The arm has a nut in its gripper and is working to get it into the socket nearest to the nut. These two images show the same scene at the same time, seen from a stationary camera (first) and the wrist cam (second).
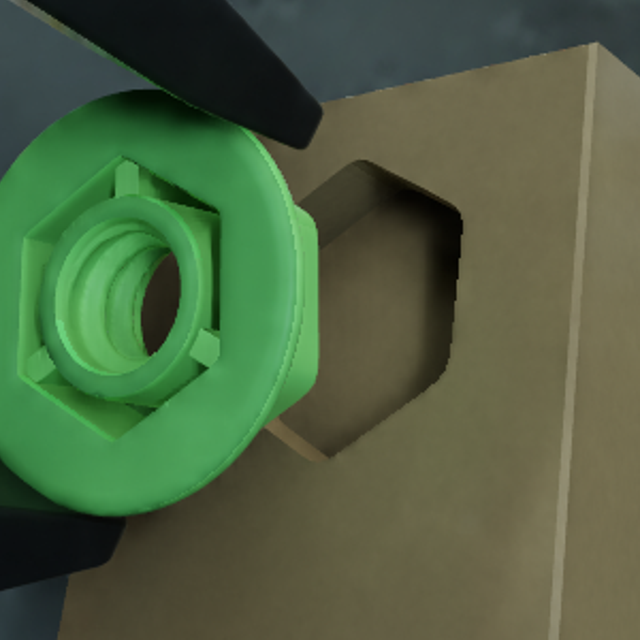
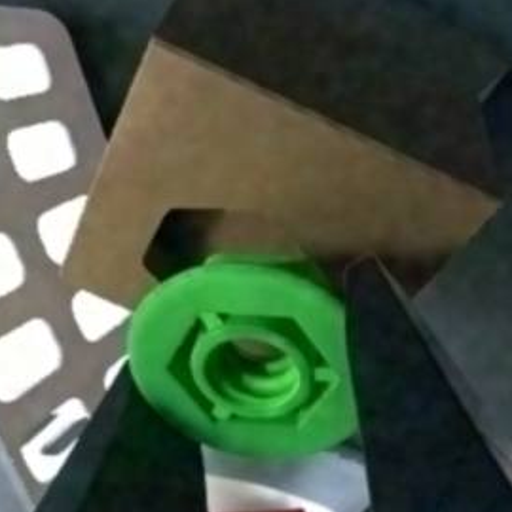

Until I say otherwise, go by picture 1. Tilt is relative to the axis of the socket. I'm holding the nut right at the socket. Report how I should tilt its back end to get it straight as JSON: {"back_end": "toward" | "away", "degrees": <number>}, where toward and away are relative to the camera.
{"back_end": "away", "degrees": 13}
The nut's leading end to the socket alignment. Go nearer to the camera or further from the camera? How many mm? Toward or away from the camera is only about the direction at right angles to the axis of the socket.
5 mm nearer
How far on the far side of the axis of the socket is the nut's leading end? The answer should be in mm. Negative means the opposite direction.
5
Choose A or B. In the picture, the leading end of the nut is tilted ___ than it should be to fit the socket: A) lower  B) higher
B
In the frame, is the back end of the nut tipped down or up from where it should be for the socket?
down
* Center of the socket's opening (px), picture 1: (339, 304)
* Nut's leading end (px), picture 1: (201, 312)
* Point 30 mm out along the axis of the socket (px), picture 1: (100, 180)
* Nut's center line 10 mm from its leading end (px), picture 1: (131, 298)
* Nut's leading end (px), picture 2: (265, 322)
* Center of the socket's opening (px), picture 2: (227, 268)
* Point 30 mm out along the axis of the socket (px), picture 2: (188, 432)
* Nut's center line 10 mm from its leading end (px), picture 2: (253, 366)
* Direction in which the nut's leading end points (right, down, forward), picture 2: [0.17, -0.31, 0.94]
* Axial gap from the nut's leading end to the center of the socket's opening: 10 mm
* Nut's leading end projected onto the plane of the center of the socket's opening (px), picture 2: (274, 271)
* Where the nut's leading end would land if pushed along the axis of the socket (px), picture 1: (277, 348)
